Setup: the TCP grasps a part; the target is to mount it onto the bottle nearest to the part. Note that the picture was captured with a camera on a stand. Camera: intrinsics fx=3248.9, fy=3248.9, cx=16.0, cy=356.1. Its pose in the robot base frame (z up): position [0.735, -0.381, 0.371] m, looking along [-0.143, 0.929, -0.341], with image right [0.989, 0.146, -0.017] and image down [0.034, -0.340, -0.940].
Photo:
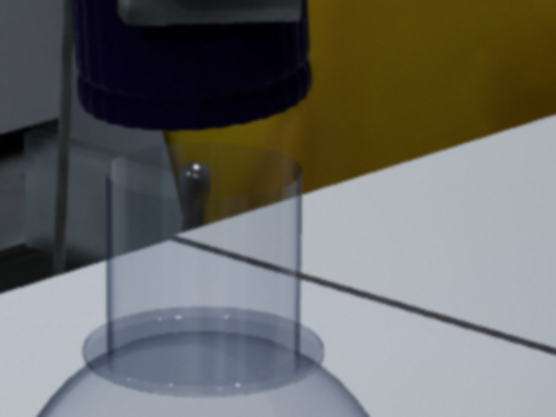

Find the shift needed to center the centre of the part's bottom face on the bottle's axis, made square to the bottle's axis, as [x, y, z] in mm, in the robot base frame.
[2.0, -9.1, 0.0]
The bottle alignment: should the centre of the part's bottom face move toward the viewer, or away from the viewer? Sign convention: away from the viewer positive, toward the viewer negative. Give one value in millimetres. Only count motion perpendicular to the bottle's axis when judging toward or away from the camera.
-9.3
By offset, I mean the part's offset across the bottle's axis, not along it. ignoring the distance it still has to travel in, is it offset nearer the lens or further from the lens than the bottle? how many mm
further from the lens, 9.3 mm
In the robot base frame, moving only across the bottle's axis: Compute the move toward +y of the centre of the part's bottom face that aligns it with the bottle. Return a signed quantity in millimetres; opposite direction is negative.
-9.1
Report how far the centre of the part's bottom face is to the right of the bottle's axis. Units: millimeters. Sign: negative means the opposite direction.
-1.1
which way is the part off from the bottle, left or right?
left
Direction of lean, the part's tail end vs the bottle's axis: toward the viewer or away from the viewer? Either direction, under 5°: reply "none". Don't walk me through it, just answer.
none
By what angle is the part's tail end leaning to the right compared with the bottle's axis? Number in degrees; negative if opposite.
-4
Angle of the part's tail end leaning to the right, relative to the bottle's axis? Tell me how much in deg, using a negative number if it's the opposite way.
-4
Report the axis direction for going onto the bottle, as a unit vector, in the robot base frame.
[0.00, 0.00, -1.00]
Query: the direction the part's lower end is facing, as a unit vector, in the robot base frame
[0.06, 0.05, -1.00]
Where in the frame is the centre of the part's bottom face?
(195, 95)
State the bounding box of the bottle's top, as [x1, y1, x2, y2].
[83, 306, 322, 386]
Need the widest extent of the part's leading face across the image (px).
233
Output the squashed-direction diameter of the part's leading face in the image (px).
72
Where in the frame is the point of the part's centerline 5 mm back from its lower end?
(192, 58)
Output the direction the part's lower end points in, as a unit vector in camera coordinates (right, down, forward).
[0.08, 0.92, 0.38]
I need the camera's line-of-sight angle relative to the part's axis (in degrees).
72
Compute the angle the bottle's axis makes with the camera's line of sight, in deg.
70
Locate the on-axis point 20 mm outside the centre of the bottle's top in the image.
(203, 195)
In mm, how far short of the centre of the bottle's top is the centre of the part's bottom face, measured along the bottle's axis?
30.5 mm
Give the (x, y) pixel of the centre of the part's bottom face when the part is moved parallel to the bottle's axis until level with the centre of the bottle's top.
(194, 320)
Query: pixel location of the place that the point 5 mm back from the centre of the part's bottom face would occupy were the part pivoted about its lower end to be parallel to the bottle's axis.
(195, 58)
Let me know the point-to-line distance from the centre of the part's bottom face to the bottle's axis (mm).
9.3
